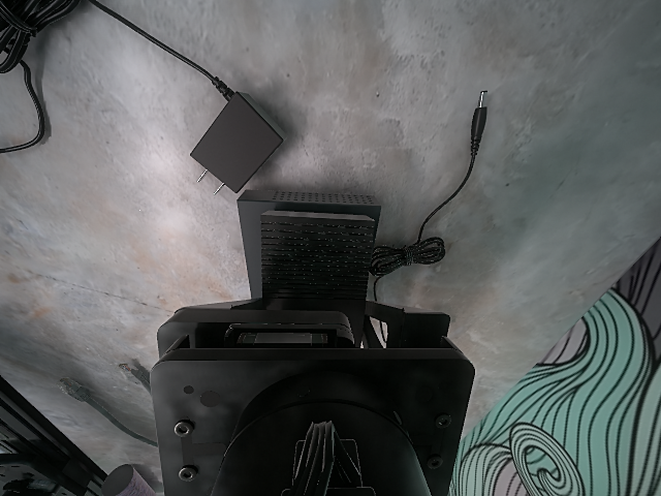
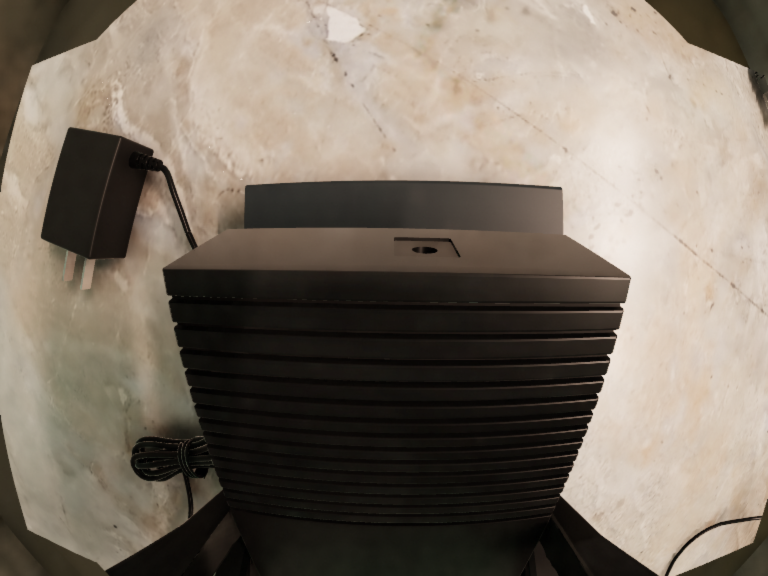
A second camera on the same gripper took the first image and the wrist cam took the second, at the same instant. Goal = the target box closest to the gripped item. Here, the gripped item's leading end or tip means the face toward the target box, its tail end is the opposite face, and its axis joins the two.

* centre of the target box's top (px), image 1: [308, 290]
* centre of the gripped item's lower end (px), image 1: [313, 304]
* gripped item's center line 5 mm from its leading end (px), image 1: [313, 307]
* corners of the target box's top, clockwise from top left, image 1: [235, 199], [382, 206], [355, 347], [258, 348]
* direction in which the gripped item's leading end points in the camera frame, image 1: [-0.08, -0.26, 0.96]
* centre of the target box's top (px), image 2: [403, 432]
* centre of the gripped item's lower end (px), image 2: [390, 486]
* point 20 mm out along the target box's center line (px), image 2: [406, 463]
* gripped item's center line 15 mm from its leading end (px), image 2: [390, 529]
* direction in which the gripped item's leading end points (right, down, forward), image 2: [0.03, -0.36, 0.93]
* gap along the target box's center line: 22 mm
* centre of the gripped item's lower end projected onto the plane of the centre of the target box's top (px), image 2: [391, 449]
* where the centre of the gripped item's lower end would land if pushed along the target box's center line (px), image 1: [313, 285]

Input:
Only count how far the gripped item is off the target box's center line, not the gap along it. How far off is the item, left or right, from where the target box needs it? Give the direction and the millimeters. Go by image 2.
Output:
4 mm left

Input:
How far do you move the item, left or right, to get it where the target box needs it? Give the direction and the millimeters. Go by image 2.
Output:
4 mm right

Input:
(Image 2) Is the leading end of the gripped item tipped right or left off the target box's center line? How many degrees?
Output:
1 degree right

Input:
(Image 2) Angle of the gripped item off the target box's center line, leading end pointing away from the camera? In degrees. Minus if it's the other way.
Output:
-16

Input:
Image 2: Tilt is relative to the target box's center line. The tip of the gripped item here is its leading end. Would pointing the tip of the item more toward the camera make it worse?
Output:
Yes

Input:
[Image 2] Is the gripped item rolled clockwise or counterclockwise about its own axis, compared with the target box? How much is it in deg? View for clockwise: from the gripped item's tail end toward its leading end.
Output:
1 degree clockwise

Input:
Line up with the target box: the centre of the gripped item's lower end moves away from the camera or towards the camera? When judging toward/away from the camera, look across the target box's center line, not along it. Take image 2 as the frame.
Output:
towards

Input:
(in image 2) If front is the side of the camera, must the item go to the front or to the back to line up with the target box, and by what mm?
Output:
To the front, 6 mm.

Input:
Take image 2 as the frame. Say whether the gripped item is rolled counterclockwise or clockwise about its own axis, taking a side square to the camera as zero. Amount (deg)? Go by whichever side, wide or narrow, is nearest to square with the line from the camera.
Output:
1 degree clockwise
